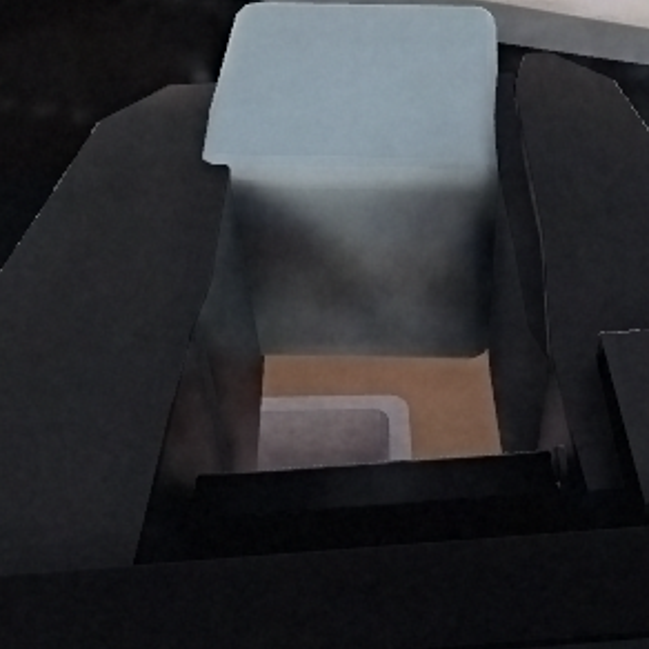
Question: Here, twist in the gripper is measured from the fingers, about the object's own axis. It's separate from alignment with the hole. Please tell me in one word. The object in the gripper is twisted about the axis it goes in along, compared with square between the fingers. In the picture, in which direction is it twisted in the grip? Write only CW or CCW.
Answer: CW
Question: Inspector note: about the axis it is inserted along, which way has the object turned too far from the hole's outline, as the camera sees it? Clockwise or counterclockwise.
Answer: clockwise
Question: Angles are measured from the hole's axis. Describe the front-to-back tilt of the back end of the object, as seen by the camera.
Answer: Leaning toward the camera
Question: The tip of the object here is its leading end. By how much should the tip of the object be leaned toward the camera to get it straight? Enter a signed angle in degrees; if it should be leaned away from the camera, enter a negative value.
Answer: 12°
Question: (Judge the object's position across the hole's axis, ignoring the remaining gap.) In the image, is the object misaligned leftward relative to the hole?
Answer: No
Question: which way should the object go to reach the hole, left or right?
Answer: left
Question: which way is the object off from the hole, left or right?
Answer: right
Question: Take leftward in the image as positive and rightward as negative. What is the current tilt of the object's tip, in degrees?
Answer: -4°
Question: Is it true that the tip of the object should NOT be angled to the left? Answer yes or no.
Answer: no
